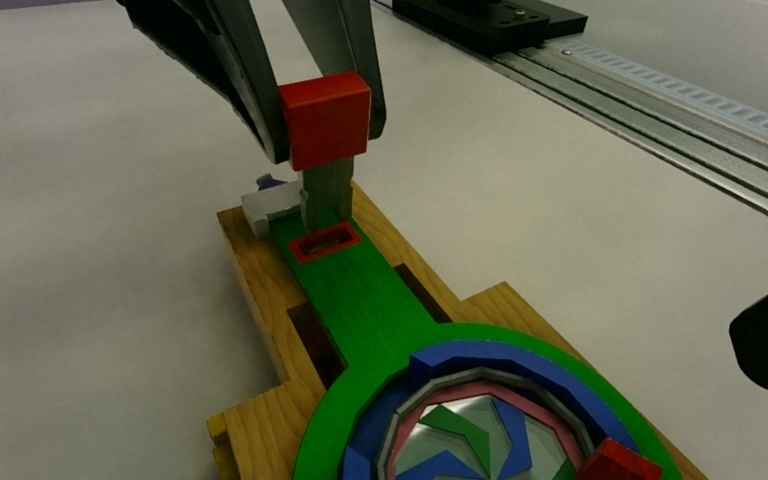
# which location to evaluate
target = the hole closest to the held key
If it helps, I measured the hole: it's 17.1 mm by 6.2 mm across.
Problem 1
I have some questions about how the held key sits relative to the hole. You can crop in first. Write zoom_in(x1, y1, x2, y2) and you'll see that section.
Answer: zoom_in(180, 50, 430, 300)
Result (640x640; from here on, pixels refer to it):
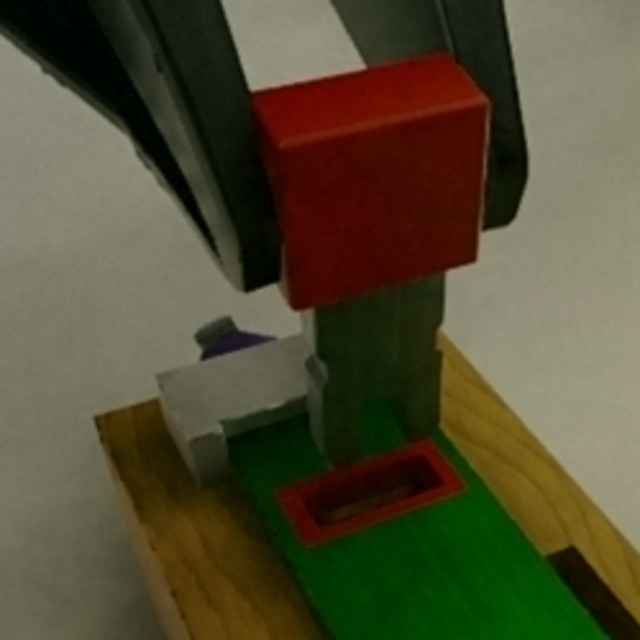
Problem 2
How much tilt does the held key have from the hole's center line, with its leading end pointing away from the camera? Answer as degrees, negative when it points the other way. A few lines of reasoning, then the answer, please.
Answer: If it were straight, the held key would be seen about 50° from end-on
It's seen about 40° from end-on
Its top leans 50 - 40 = 10° closer to the camera, so its leading end points farther from the camera
Final answer: 10
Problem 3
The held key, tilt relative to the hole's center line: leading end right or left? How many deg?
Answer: 2° left
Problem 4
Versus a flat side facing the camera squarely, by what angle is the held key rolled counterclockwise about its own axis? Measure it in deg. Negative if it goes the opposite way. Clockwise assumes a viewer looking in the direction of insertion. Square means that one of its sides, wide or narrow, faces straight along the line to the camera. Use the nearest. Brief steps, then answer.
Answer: Across its leading end, its midline runs from (325, 465) to (426, 432)
Square to the camera, that would run from (321, 450) to (431, 447)
So it's rolled about 22° counterclockwise
Final answer: 22
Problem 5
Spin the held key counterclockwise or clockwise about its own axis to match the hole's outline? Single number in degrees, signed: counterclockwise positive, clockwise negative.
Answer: 2
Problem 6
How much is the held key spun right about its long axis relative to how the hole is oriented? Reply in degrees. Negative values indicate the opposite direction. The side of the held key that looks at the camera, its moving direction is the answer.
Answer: -2
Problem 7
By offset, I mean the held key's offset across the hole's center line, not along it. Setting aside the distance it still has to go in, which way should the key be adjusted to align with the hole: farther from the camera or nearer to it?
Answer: Nearer
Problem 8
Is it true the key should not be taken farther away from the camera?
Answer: Yes
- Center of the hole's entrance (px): (371, 490)
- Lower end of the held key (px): (376, 448)
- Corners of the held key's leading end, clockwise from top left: (320, 456), (421, 423), (432, 441), (330, 475)
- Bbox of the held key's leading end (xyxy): [320, 423, 432, 475]
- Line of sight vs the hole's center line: 48°
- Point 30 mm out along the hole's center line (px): (352, 296)
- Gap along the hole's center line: 4.6 mm
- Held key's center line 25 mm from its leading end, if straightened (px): (361, 285)
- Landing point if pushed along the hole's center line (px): (379, 475)
